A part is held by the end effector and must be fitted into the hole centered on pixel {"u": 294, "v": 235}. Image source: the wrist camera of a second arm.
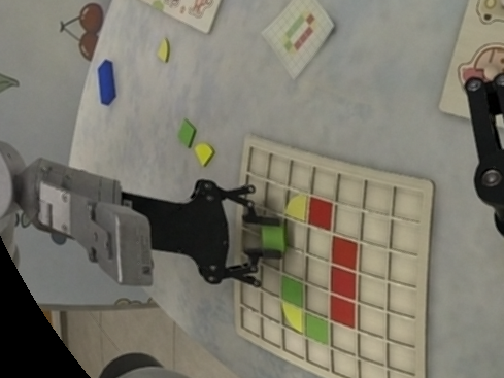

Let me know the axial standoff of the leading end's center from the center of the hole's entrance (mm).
13 mm
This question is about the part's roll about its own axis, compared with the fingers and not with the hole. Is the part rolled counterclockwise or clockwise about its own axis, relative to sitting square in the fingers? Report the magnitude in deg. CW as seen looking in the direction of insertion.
0°
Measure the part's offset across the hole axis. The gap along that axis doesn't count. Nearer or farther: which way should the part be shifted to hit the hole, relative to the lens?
Nearer
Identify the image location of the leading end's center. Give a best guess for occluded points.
[274, 236]
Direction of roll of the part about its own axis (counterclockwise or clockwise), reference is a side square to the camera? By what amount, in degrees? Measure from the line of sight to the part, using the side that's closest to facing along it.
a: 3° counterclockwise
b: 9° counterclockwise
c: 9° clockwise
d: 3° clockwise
c
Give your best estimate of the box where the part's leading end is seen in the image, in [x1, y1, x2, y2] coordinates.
[263, 221, 286, 251]
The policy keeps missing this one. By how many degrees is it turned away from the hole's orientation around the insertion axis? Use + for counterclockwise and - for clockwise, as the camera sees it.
11°
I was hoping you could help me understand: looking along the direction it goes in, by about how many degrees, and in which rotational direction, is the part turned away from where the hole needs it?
11° counterclockwise
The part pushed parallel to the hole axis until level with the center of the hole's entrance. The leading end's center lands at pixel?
[283, 236]
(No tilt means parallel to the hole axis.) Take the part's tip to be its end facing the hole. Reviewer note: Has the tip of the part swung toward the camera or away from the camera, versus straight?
The tip has swung 6° away from the camera.
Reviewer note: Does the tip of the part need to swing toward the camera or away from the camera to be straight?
The tip needs to swing 6° toward the camera.
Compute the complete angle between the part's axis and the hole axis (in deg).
6°
